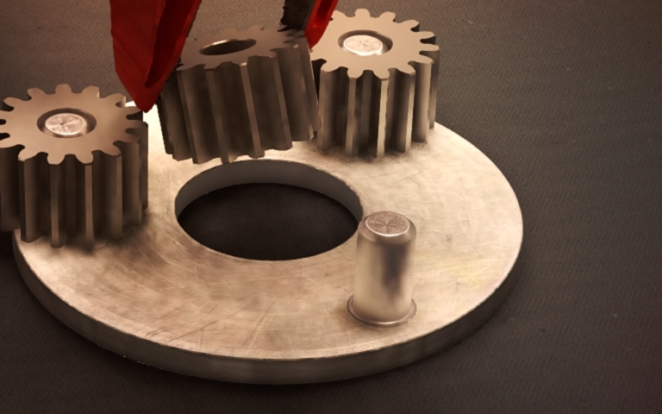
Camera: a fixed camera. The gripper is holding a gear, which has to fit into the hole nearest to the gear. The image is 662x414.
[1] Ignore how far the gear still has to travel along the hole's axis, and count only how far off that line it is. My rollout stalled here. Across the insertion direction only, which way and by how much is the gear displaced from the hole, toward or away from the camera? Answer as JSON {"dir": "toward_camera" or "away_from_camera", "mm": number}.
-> {"dir": "away_from_camera", "mm": 6.3}

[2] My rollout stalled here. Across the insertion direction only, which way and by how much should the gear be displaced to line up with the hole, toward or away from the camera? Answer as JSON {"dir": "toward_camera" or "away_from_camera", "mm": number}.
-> {"dir": "toward_camera", "mm": 6.3}

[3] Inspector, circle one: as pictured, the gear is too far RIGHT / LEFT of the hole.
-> Left

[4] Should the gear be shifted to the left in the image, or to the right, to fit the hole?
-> It should be shifted to the right.

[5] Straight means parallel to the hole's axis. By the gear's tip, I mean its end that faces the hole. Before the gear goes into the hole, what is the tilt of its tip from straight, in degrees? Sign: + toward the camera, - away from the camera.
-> +14°

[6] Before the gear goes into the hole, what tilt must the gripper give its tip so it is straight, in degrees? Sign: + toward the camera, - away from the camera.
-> -14°

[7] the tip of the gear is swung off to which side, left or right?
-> right

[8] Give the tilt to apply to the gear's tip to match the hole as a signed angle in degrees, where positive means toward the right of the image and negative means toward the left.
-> -11°
